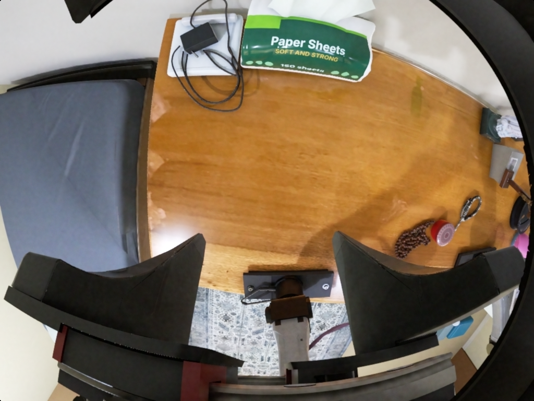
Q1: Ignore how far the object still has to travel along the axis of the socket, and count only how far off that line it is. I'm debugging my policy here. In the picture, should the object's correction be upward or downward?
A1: Upward
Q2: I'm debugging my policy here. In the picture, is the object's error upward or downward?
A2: Downward
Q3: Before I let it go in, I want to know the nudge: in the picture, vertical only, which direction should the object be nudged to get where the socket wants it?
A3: Up
